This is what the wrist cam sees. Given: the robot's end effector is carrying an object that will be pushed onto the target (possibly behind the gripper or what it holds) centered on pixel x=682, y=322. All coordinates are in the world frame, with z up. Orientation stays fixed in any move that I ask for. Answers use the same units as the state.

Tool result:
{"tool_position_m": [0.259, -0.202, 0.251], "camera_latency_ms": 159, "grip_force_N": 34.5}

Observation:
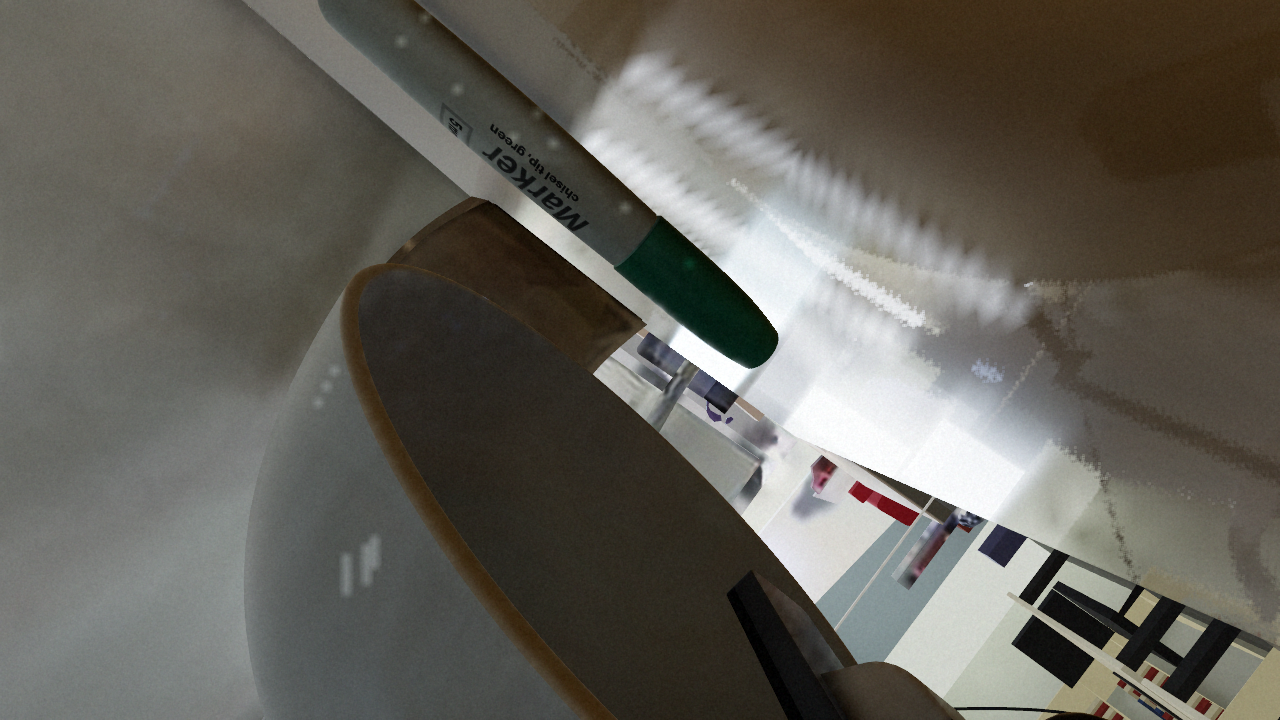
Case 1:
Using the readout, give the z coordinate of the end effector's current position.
0.251
